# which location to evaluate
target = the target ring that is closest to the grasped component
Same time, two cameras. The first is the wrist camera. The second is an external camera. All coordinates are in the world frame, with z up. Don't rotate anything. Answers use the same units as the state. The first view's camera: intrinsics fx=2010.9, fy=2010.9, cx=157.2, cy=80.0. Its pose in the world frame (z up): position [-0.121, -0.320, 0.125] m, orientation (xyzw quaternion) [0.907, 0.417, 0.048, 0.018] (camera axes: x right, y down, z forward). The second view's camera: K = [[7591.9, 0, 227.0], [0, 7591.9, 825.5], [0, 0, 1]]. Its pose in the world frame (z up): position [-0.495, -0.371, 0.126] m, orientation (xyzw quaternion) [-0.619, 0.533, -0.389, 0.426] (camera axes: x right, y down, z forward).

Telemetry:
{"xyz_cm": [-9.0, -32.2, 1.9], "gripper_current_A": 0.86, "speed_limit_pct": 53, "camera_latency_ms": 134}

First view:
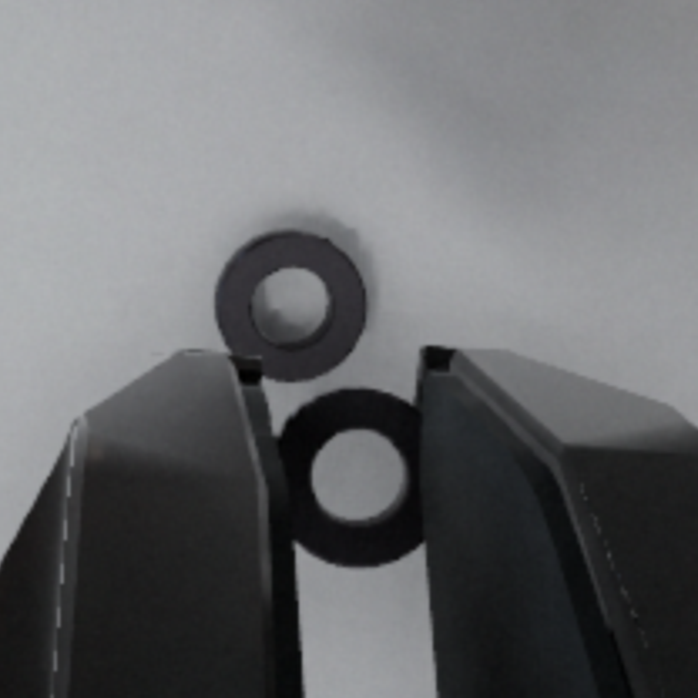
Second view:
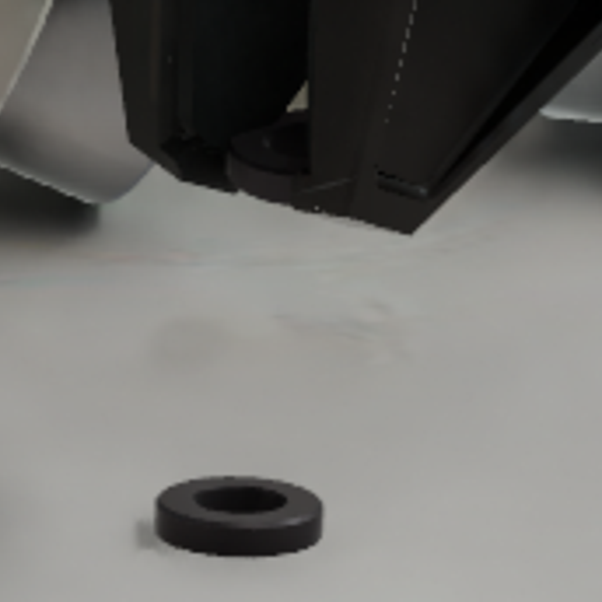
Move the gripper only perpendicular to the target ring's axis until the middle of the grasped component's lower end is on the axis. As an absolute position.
[-9.5, -31.9, 1.9]
